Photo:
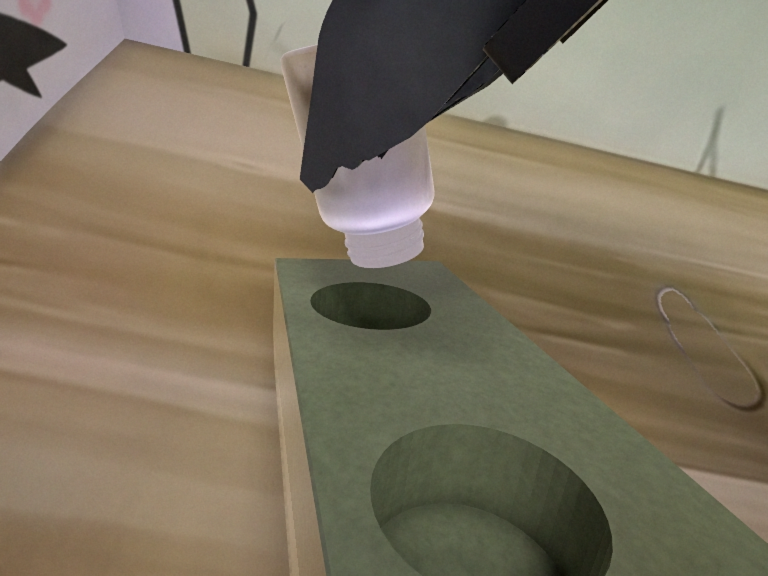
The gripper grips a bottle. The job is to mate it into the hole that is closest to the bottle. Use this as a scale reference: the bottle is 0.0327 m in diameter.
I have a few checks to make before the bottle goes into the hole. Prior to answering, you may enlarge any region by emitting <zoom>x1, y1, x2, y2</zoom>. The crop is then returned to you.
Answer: <zoom>210, 90, 510, 390</zoom>
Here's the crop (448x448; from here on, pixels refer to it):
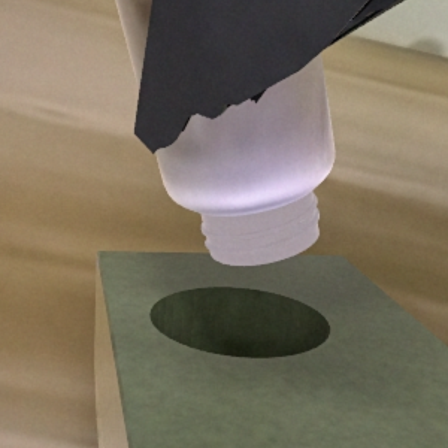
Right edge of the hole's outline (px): (330, 327)
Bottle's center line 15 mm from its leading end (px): (249, 168)
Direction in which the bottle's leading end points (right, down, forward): [0.19, 0.88, 0.45]
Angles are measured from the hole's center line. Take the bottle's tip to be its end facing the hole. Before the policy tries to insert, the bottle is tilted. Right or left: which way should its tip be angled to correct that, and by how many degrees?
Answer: Left, 16 degrees
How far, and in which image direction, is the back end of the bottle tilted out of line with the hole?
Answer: 16° to the left
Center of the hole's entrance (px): (240, 318)
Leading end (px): (264, 241)
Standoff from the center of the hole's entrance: 16.8 mm
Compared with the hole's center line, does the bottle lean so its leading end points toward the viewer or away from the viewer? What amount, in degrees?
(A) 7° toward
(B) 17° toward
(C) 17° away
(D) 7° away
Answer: D
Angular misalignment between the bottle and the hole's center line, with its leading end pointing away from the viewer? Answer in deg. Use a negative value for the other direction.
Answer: 7
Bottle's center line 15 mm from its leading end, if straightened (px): (272, 165)
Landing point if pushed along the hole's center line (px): (255, 319)
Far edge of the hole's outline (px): (244, 288)
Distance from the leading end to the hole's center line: 3.1 mm
